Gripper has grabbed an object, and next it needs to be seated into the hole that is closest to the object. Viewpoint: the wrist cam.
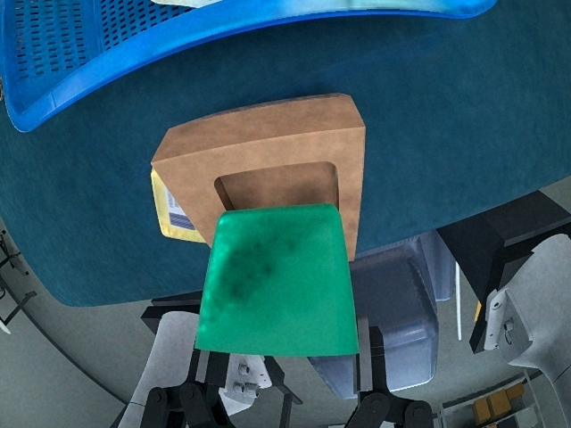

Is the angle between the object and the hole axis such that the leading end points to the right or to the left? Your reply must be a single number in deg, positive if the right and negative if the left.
2
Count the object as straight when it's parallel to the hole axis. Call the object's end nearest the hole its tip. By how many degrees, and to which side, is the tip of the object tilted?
2° to the right
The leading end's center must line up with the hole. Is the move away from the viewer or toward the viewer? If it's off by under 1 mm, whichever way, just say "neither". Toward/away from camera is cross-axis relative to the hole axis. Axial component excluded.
toward
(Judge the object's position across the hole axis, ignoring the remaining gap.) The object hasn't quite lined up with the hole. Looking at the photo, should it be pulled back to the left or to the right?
It should be pulled back to the left.
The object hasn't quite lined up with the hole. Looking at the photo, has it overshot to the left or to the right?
It has overshot to the right.
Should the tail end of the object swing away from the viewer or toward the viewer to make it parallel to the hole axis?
toward
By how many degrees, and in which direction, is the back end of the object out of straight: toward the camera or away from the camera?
9°, away from the camera
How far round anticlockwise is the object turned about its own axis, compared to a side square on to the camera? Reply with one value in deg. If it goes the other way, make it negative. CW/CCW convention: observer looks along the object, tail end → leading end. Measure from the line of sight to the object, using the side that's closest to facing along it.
10
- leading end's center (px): [287, 235]
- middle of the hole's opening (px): [284, 217]
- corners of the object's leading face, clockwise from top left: [218, 208], [336, 199], [335, 254], [257, 258]
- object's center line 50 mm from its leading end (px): [286, 323]
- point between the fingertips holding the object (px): [287, 324]
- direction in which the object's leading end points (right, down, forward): [0.01, -0.87, 0.49]
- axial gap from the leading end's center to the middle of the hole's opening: 6.7 mm
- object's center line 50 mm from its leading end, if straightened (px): [289, 321]
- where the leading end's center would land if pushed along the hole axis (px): [287, 226]
